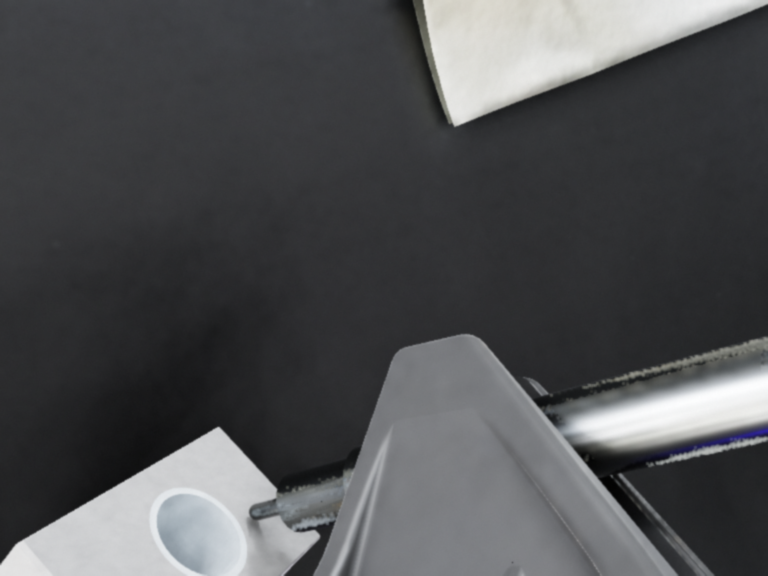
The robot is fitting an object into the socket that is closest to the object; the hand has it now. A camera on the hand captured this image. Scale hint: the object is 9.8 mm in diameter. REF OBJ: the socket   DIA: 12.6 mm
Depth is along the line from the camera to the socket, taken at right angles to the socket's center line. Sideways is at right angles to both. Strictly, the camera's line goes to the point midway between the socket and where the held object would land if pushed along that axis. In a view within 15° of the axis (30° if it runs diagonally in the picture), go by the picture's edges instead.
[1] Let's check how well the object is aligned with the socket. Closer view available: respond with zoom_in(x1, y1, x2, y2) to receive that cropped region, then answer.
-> zoom_in(120, 276, 420, 576)
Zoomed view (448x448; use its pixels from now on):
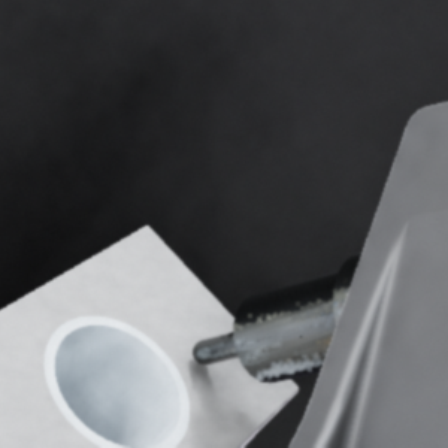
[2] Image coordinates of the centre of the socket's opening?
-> (119, 384)
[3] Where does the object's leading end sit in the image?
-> (196, 354)
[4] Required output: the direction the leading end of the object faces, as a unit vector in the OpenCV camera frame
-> [-0.76, 0.31, 0.58]
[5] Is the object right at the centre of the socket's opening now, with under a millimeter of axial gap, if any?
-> Yes
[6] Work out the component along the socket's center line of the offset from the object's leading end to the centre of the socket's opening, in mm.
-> 0.8 mm
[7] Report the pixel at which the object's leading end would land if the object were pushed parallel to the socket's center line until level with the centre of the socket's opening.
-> (191, 359)
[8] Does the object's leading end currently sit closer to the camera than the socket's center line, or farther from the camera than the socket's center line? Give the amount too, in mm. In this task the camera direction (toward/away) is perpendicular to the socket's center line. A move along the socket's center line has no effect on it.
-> Farther, 9.1 mm
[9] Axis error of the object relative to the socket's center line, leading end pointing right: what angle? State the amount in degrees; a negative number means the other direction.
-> -22
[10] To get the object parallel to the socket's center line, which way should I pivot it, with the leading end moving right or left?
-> Right
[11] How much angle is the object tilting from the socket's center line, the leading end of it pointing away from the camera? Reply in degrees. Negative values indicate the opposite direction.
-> +15
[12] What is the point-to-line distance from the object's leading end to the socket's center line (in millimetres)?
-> 9.6 mm
